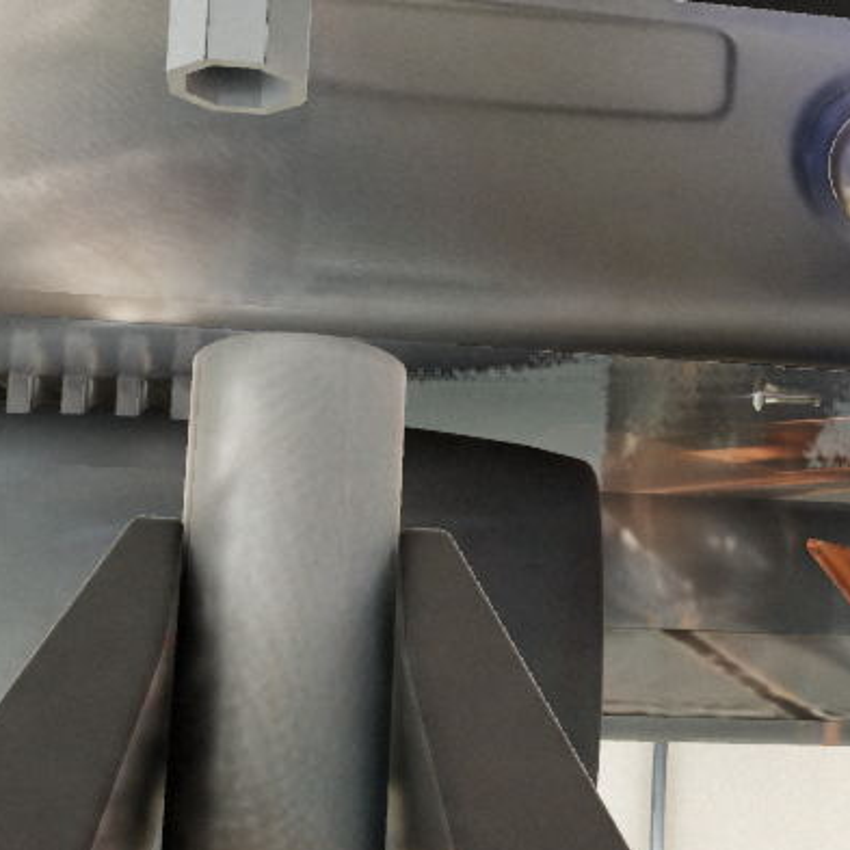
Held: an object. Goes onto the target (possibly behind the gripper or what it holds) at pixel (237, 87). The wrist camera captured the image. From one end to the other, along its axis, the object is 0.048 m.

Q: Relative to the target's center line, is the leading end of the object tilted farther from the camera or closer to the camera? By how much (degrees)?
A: Farther, 8°

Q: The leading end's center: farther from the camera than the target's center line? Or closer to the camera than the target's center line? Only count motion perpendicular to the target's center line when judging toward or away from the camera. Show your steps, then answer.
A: Leading end at (300,369), target at (237,87)
Gap along the axis ≈ 26.4 mm
Pushed straight on, it lands at (315,61)
Its miss has a component of 32.8 px closer to the camera
Scale that way ≈ 4.47 px/mm
Offset = 32.8 / 4.47 = 7.3 mm
So: Closer

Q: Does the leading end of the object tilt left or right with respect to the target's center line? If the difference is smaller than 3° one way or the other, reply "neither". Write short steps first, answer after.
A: Leading end at (300,369)
30 mm back along its center line: (279,745)
If it were straight, that would be at (282,746)
The difference has a component of 3.5 px left
At about 13.13 px/mm, that's 3.5 / 13.13 = 0.3 mm
Its back end leans asin(0.3 / 30) = 1° that way, so its leading end points right
So: neither
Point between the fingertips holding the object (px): (308,545)
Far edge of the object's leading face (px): (296,401)
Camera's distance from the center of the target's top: 13.8 cm
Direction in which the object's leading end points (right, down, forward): [0.02, -0.96, 0.29]
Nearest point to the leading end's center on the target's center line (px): (221,381)
